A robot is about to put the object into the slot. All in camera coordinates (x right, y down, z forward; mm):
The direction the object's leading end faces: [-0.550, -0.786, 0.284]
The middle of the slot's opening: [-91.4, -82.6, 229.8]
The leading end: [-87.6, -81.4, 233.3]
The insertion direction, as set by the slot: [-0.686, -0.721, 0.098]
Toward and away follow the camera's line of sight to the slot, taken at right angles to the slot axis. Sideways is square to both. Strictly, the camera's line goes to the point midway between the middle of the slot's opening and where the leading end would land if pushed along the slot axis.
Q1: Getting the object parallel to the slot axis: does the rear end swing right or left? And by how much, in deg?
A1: Right, 9°
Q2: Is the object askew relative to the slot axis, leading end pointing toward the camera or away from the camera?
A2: Away
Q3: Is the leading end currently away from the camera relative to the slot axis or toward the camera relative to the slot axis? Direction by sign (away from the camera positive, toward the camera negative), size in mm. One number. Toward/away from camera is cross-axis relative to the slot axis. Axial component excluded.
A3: 3.7
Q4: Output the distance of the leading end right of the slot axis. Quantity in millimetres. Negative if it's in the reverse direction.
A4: 2.0
